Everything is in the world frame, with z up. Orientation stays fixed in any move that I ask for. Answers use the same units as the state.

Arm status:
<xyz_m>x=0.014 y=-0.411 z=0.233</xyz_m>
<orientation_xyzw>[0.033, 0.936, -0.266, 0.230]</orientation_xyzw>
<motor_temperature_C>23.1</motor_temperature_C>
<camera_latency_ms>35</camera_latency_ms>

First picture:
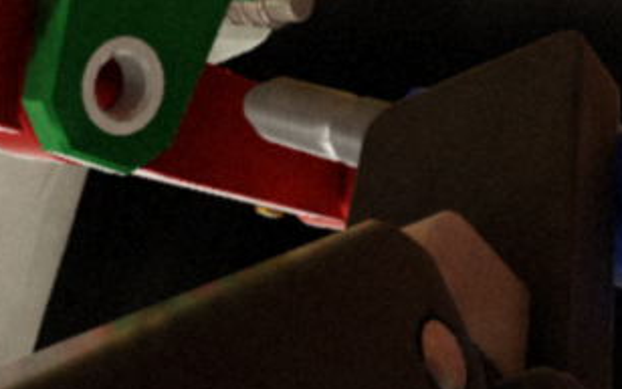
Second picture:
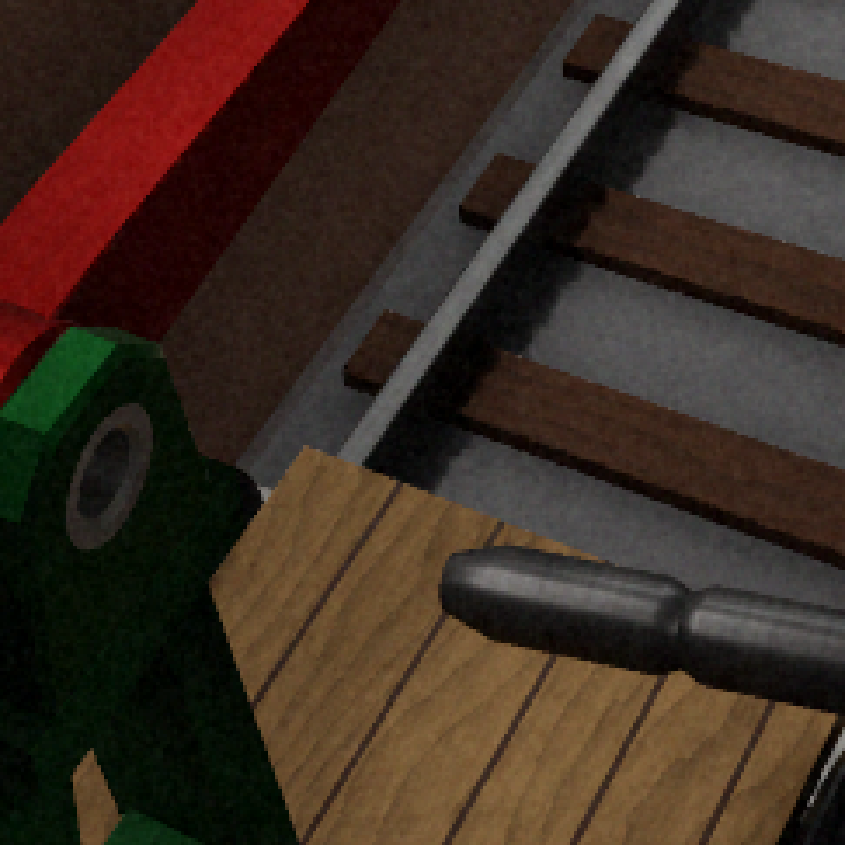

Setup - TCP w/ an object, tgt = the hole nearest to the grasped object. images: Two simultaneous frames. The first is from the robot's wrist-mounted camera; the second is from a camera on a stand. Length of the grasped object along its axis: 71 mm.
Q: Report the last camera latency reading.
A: 35 ms
